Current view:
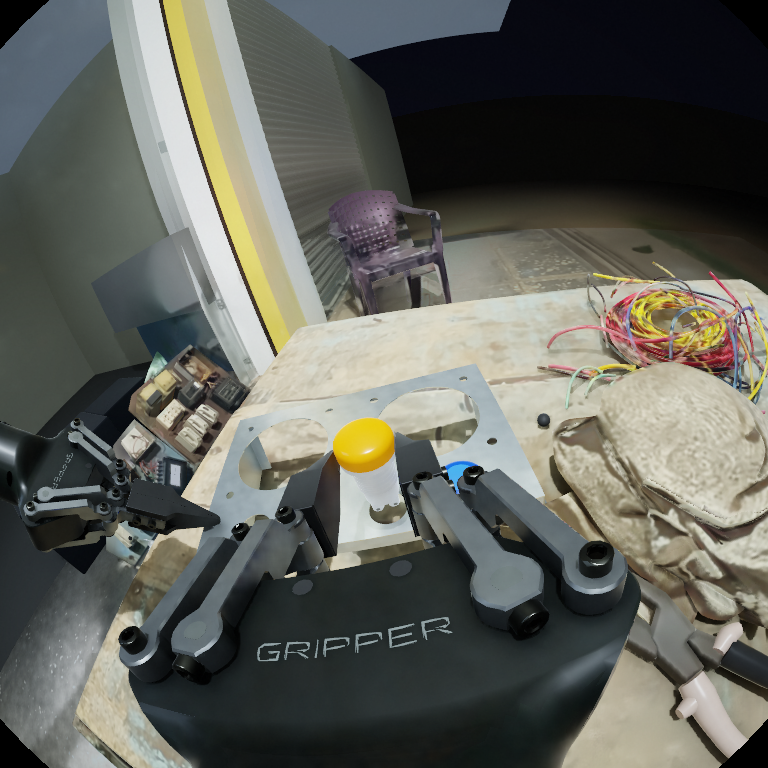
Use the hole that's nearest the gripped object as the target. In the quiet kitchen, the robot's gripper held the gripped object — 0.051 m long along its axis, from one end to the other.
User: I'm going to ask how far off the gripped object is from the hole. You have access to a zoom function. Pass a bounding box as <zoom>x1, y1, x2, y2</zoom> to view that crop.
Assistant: <zoom>320, 420, 440, 540</zoom>
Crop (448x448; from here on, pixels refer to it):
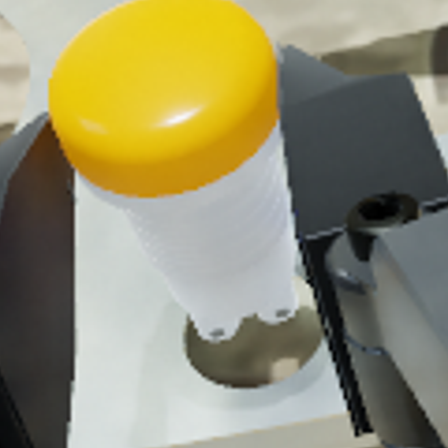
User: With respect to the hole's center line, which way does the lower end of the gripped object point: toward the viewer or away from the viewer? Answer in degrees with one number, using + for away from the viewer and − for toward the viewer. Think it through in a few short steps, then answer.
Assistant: If it were straight, the gripped object would be seen about 38° from end-on
It's seen about 37° from end-on
Its top leans 38 - 37 = 1° toward the viewer, so its lower end points away from the viewer
So: 1
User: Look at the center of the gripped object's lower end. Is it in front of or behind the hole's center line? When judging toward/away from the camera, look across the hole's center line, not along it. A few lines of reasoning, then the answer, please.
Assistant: Lower end at [245, 303], hole at [254, 327]
Gap along the axis ≈ 8.1 mm
Pushed straight in, it lands at [258, 334]
Its miss has a component of 8.8 px toward the viewer
Scale that way ≈ 5.42 px/mm
Offset = 8.8 / 5.42 = 1.6 mm
So: in front
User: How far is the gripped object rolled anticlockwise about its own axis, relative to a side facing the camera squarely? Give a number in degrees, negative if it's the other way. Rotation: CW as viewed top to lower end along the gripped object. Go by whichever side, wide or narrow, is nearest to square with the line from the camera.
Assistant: -4
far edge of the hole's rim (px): [232, 274]
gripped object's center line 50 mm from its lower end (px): [150, 54]
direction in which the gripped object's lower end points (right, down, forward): [0.22, 0.79, 0.57]
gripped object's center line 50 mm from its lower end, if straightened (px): [144, 50]
